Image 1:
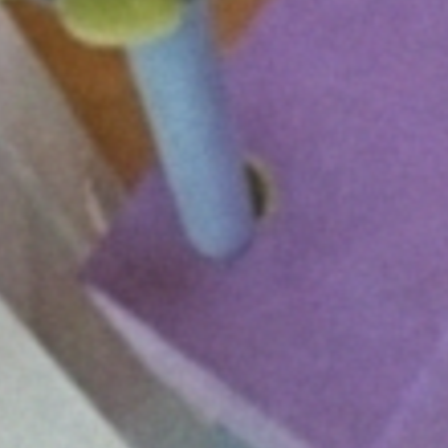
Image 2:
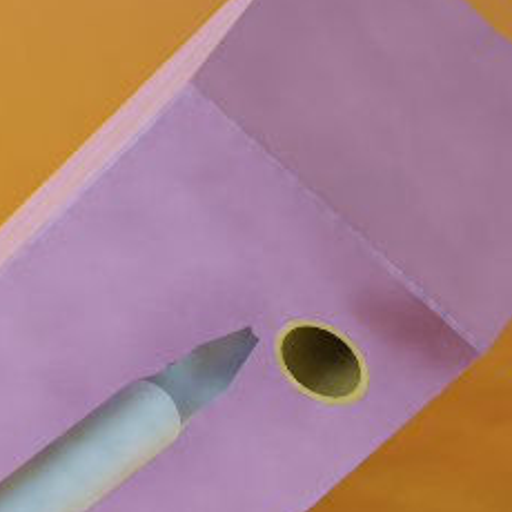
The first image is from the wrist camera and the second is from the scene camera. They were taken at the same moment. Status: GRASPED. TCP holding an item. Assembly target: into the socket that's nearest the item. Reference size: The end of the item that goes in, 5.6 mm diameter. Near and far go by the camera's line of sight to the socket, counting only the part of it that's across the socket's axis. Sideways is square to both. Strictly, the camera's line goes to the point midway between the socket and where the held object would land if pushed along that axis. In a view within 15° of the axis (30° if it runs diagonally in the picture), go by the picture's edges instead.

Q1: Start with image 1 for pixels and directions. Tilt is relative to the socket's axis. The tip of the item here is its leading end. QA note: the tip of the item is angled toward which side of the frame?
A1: Left

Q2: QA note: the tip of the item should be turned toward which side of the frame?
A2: Right

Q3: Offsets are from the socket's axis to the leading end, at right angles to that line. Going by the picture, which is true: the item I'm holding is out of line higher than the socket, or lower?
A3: lower

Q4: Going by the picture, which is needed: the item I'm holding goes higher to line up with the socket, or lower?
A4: higher

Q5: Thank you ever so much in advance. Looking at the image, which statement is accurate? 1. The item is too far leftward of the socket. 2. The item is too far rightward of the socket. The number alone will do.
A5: 2

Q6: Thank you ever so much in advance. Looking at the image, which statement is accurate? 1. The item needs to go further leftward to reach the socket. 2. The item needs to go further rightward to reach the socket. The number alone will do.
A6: 1

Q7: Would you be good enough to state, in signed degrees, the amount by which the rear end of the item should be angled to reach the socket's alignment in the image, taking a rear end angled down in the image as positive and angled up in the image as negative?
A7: -6°

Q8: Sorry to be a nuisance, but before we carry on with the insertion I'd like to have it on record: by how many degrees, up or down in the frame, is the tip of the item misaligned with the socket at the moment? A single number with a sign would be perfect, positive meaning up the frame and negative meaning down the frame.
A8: +6°
